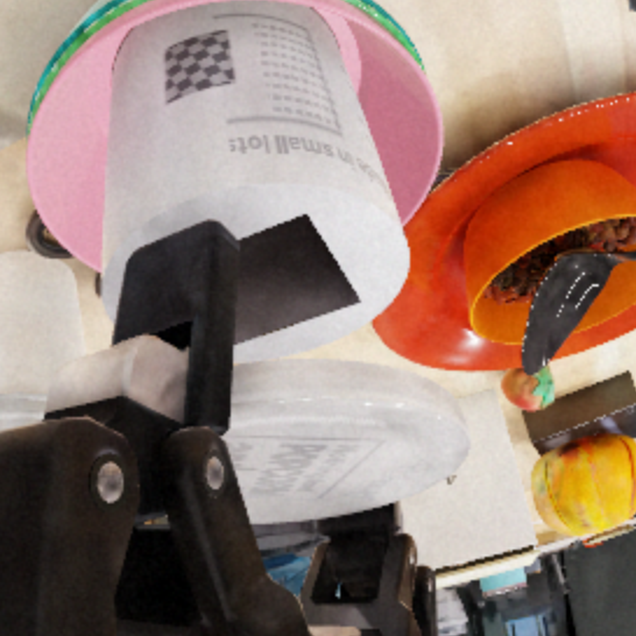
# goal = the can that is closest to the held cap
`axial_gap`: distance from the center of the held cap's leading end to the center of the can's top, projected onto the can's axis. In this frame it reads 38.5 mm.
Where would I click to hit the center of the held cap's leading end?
(280, 446)

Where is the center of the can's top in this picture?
(257, 293)

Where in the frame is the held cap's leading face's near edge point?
(266, 358)

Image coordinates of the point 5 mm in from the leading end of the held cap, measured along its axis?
(282, 469)

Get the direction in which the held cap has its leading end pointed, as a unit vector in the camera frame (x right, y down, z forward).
[-0.07, -0.90, 0.43]

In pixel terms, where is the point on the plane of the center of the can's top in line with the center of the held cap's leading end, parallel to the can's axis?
(256, 296)

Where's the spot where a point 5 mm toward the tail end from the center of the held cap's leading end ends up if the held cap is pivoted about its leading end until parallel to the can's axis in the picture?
(284, 469)

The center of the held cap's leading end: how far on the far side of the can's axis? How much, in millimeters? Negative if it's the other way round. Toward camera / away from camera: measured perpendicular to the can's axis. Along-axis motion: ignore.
1.2

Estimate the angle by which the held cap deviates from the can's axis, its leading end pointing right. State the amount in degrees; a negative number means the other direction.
5

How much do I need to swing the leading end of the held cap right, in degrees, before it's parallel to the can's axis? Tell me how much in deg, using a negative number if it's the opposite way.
-5

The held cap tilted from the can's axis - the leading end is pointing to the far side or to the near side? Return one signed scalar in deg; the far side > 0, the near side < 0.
2

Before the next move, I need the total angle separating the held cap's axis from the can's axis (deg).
5 deg
